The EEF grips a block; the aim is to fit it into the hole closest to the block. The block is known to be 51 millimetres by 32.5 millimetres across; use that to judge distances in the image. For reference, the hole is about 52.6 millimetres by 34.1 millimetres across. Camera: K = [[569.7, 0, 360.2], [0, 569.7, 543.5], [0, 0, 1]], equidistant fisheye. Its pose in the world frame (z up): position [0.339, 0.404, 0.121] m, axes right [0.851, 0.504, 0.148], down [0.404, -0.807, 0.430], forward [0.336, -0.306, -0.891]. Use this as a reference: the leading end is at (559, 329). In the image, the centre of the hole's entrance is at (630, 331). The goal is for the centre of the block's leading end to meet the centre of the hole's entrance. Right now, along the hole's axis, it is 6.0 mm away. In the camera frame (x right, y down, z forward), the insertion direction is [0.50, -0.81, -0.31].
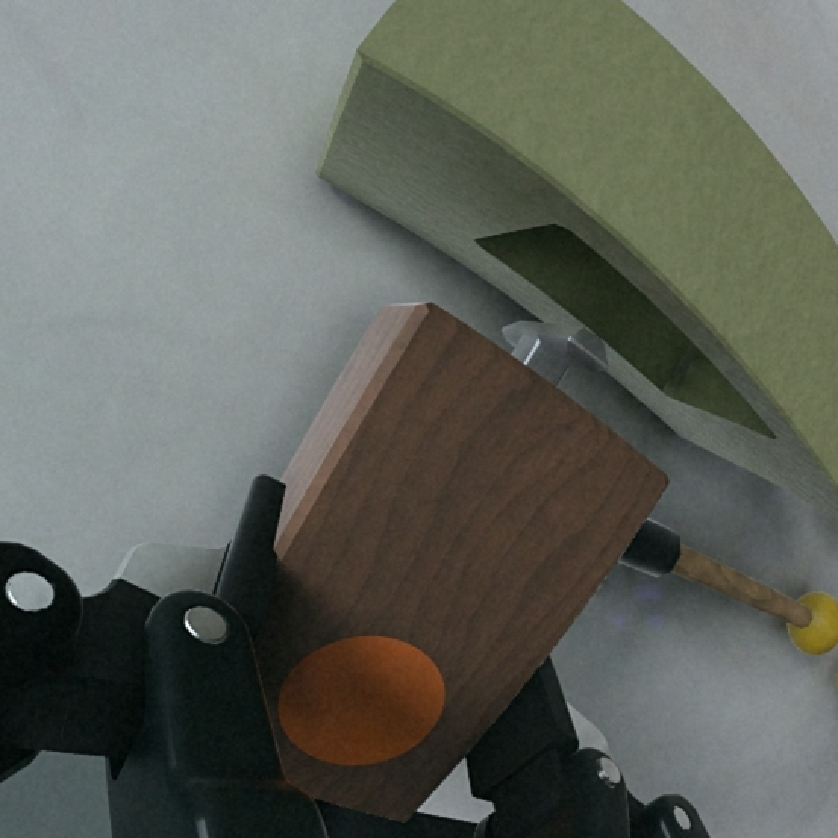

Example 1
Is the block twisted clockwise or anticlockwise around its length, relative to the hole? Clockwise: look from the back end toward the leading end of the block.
Anticlockwise

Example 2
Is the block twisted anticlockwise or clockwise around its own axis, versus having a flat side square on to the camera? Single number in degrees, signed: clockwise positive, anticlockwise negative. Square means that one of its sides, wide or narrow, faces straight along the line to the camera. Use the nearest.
24

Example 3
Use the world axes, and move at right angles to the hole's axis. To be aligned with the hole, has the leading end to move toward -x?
No

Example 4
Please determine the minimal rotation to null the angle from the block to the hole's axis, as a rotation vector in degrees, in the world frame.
[1, 0, 0]
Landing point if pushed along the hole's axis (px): (576, 301)

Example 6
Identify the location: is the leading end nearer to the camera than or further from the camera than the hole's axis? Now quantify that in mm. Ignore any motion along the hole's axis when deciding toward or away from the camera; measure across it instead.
Further, 3.1 mm

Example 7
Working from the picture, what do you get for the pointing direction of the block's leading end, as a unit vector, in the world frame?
[0.00, 1.00, -0.02]
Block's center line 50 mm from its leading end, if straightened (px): (405, 568)

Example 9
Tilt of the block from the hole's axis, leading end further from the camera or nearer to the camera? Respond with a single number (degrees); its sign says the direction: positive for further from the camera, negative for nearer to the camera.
1

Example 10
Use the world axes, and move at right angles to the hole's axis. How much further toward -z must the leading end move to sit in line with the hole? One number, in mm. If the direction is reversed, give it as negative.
-7.7
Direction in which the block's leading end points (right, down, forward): [0.50, -0.82, -0.28]
